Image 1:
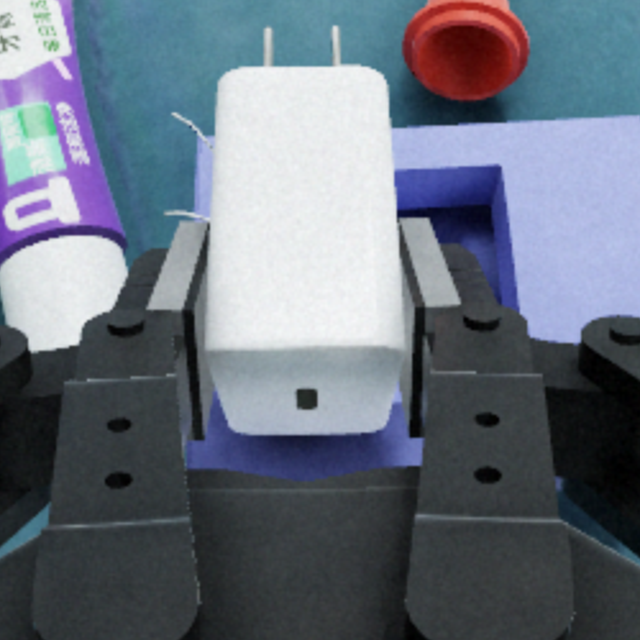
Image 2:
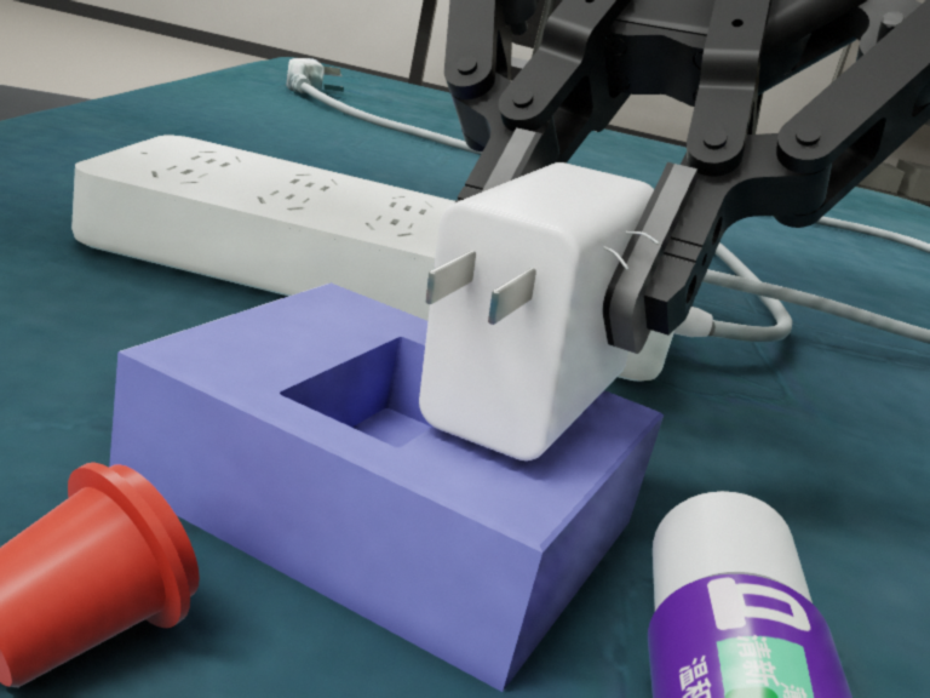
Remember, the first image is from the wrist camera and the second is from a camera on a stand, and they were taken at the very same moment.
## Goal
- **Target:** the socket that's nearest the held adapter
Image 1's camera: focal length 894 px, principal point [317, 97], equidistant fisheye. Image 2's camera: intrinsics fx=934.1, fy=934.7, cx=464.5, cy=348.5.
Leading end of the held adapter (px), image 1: [306, 315]
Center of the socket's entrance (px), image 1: [442, 278]
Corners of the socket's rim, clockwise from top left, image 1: [362, 171], [501, 164], [528, 394], [373, 404]
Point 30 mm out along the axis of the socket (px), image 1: [453, 221]
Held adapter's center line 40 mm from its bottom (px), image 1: [303, 222]
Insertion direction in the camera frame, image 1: [0.06, 0.52, 0.85]
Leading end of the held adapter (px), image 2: [526, 401]
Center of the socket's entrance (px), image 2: [400, 385]
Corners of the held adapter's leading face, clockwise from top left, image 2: [421, 425], [521, 349], [616, 380], [532, 467]
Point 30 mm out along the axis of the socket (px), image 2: [424, 264]
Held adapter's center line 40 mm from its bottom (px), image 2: [554, 234]
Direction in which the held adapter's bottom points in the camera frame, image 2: [-0.12, 0.90, 0.42]
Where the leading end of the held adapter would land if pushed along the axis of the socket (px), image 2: [521, 419]
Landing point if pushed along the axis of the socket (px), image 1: [308, 322]
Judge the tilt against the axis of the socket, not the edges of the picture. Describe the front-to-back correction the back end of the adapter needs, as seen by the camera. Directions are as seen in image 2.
Leaning away from the camera
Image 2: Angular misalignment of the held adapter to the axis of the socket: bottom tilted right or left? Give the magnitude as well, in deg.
Right, 5°
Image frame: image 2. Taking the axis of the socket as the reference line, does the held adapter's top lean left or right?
Left
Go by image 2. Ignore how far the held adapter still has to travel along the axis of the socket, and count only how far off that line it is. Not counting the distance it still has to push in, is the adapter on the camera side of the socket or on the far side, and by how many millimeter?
On the camera side, 3 mm.
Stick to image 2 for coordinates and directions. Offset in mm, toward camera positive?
3 mm
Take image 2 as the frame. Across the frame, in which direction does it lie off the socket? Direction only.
right
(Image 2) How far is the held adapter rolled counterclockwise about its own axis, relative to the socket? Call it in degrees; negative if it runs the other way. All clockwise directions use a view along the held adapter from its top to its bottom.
0
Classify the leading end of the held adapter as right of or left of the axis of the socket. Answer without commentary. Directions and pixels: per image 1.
Left
